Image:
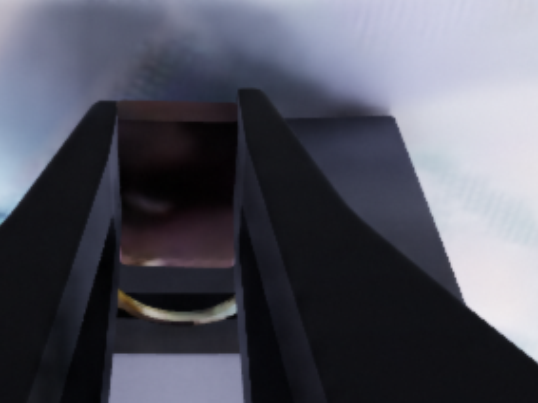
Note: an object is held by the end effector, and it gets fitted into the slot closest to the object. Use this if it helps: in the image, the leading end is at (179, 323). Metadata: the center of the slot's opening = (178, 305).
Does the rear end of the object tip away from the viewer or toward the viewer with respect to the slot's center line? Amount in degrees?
Toward, 12°

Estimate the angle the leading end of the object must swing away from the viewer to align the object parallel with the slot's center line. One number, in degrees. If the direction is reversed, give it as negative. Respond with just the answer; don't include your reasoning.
-12

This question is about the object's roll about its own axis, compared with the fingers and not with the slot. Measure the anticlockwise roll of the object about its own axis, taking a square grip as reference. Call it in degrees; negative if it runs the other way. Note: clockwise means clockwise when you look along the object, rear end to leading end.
-2

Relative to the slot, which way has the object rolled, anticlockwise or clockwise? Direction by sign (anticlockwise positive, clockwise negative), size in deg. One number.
-2

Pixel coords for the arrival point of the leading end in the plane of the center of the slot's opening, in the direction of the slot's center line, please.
(179, 324)

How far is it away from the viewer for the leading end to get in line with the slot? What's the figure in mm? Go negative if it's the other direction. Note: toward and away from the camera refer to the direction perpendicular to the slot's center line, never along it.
4.4

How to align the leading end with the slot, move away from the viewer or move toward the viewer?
Away

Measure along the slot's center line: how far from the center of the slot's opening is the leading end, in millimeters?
0.3 mm

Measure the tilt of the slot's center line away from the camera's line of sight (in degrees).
46°
